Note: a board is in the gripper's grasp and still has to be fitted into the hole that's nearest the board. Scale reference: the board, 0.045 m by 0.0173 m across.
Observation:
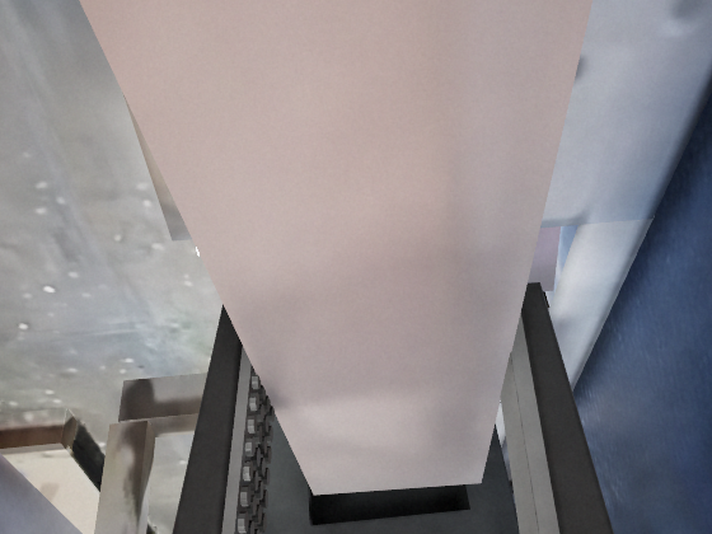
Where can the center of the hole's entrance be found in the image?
[386, 485]
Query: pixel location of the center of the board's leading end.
[394, 456]
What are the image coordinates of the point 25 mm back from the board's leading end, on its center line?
[391, 425]
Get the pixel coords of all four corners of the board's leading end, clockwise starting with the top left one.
[313, 432], [472, 420], [481, 483], [313, 495]
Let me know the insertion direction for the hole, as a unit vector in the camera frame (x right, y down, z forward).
[0.00, 0.65, 0.76]
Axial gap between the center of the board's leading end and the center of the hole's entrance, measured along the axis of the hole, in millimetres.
17.0 mm
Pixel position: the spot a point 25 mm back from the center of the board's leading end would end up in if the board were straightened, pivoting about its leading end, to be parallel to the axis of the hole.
[398, 416]
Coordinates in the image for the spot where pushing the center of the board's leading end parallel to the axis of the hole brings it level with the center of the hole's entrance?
[392, 480]
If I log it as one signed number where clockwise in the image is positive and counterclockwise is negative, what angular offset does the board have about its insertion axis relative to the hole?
3°
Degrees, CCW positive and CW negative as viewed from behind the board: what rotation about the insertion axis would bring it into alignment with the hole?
3°
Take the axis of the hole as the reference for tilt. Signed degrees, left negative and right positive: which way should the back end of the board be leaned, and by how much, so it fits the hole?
+4°
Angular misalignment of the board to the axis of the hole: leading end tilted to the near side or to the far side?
Far side
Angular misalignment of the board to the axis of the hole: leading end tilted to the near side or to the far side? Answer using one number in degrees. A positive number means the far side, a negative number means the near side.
6
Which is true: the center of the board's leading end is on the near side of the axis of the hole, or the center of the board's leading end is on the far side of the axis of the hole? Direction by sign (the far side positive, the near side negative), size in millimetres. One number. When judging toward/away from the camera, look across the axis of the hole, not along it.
1.8
